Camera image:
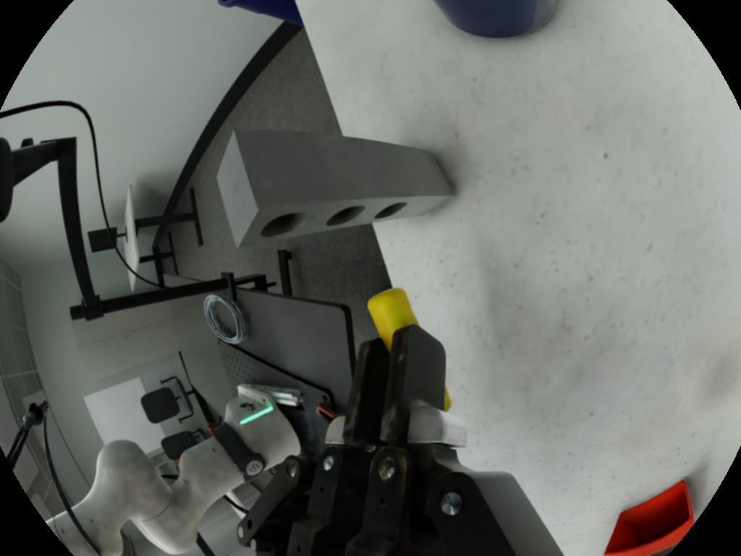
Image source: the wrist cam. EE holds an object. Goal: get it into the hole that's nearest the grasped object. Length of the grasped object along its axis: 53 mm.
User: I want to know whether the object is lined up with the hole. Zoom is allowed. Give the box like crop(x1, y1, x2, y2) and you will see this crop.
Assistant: crop(280, 200, 460, 380)
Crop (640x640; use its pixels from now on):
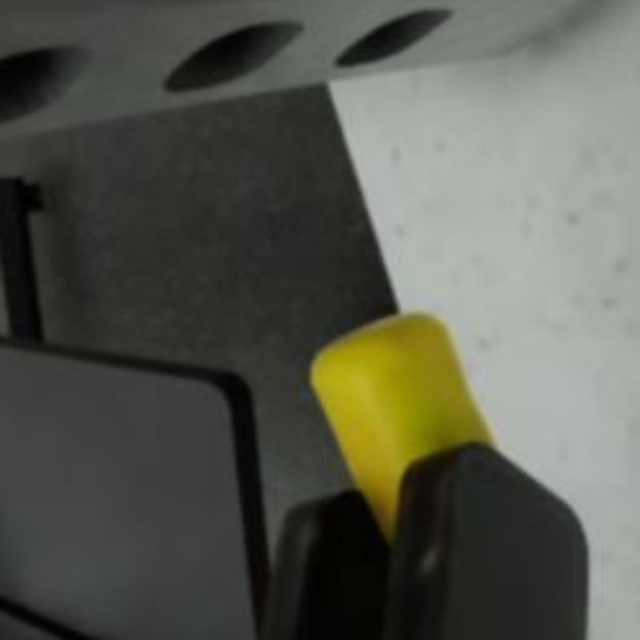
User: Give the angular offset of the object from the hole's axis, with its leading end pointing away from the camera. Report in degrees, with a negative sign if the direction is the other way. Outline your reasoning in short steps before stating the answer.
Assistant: If it were straight, the object would be seen about 89° from end-on
It's seen about 94° from end-on
Its rear end leans 94 - 89 = 5° farther from the camera, so its leading end points closer to the camera
Answer: -5
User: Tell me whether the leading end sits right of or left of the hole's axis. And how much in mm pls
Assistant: Right, 0.9 mm
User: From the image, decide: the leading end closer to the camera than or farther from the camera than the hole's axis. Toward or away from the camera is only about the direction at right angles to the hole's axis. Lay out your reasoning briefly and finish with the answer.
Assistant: Leading end at [366, 327], hole at [234, 57]
Gap along the axis ≈ 32.0 mm
Pushed straight in, it lands at [237, 44]
Its miss has a component of 10.5 px closer to the camera
Scale that way ≈ 2.98 px/mm
Offset = 10.5 / 2.98 = 3.5 mm
Answer: Closer
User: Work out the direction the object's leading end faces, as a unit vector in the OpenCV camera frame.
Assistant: [-0.41, -0.91, 0.00]
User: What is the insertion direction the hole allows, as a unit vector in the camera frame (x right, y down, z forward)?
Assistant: [-0.41, -0.91, 0.08]
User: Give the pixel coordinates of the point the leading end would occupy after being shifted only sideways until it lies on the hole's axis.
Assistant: [357, 332]
